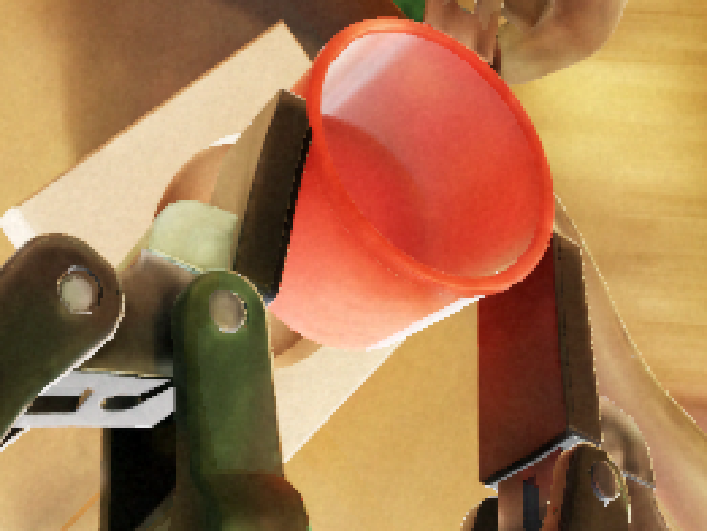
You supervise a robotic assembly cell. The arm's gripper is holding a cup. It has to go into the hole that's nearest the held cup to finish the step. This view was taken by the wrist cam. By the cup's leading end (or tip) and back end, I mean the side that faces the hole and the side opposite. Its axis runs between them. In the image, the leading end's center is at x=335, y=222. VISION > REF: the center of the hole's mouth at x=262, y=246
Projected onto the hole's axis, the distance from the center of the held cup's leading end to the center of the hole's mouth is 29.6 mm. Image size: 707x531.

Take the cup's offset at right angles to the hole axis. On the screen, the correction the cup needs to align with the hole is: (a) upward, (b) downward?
(b) downward

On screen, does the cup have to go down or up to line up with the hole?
Down

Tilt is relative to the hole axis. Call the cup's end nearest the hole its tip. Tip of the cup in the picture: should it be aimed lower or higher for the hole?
higher

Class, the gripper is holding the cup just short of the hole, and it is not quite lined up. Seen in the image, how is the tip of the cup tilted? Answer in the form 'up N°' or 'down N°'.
down 17°

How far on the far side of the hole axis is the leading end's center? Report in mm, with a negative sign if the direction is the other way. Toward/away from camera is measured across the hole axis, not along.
5.5

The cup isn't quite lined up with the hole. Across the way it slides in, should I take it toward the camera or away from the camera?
toward

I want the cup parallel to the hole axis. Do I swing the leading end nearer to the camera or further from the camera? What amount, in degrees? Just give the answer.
12° further

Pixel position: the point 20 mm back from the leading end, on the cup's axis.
x=390, y=179

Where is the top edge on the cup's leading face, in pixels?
x=298, y=111

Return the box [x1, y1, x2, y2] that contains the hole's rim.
[149, 132, 365, 371]

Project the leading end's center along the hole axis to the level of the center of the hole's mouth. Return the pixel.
x=283, y=232
